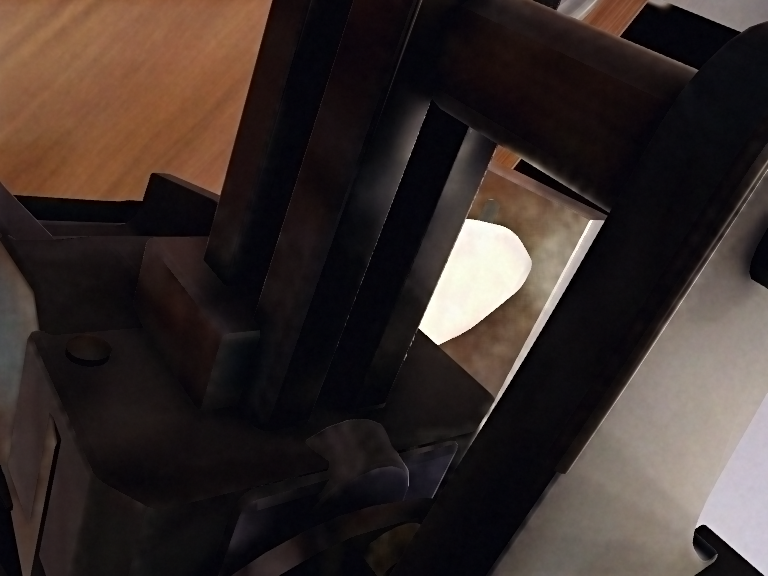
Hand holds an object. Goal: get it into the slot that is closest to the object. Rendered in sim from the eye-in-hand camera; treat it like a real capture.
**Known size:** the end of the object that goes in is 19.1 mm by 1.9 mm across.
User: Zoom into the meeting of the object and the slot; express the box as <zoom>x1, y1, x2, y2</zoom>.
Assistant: <zoom>420, 90, 700, 370</zoom>
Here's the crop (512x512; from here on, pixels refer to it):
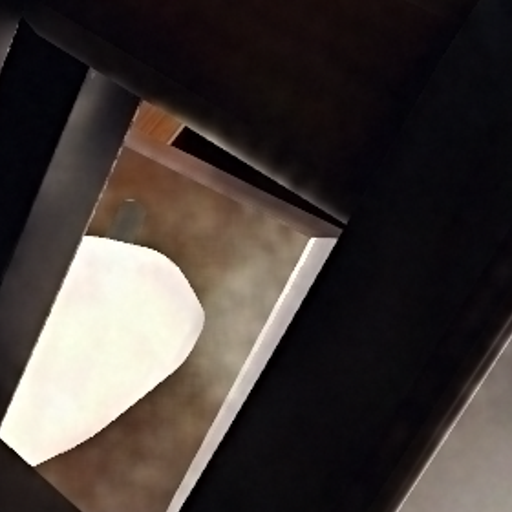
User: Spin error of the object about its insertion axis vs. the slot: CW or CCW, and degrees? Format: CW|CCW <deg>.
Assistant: CCW 18
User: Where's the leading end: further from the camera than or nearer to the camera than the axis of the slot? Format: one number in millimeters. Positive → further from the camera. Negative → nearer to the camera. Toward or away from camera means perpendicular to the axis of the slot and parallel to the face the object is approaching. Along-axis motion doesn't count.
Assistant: -13
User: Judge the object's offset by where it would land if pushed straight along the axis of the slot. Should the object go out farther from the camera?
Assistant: Yes
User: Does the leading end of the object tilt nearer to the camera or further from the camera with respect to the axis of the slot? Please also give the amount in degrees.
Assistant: 12° nearer
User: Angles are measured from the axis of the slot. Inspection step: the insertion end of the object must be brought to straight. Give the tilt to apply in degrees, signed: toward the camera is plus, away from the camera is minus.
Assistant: -12°
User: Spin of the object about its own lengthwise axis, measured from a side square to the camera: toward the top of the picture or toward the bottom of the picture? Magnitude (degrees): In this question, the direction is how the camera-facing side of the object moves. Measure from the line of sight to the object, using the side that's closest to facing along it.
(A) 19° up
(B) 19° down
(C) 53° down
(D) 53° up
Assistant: B
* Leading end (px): [199, 321]
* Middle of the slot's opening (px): [101, 278]
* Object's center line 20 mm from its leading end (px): [107, 336]
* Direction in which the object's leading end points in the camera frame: [0.66, -0.11, 0.75]
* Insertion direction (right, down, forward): [0.49, -0.07, 0.87]
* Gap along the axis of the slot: 1 mm
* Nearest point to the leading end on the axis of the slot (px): [97, 279]
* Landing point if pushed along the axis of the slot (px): [202, 321]
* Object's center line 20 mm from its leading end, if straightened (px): [141, 329]
